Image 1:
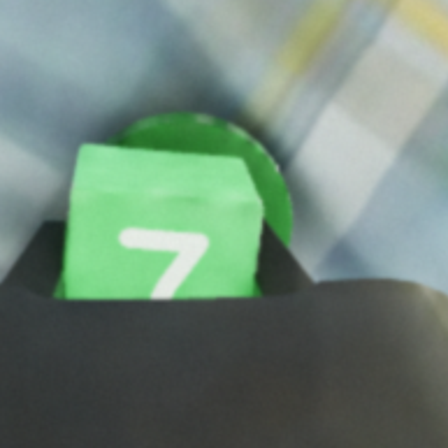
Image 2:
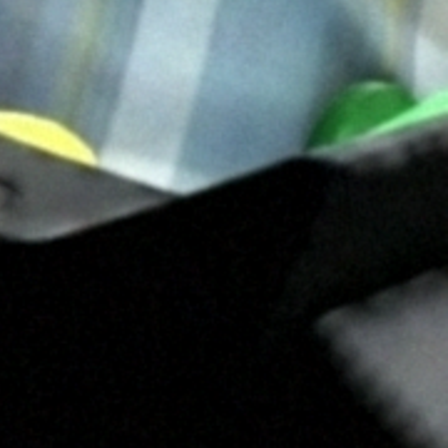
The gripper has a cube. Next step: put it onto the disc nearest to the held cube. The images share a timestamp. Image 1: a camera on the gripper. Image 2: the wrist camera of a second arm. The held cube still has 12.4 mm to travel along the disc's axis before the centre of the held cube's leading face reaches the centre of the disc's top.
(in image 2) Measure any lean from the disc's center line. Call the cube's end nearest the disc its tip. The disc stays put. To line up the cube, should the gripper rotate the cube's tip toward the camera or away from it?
Rotate the tip 2° toward the camera.
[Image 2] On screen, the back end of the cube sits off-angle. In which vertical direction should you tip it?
Down
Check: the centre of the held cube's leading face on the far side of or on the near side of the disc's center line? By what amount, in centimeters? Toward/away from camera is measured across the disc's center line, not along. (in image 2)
Near side, 0.8 cm
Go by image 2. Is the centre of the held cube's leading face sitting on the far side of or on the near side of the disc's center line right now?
Near side
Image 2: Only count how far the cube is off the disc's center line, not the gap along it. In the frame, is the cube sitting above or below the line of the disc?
Above
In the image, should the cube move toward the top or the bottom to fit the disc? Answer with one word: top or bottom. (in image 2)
bottom
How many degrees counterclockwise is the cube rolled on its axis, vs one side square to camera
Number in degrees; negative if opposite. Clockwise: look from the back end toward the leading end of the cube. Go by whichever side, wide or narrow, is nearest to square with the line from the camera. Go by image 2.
19
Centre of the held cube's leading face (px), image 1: (154, 227)
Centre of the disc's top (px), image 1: (183, 228)
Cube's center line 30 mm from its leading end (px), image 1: (159, 286)
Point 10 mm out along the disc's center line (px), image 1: (185, 248)
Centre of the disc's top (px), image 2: (378, 198)
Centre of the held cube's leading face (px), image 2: (406, 191)
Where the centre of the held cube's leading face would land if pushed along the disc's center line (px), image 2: (360, 184)
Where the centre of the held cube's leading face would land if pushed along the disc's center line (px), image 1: (153, 203)
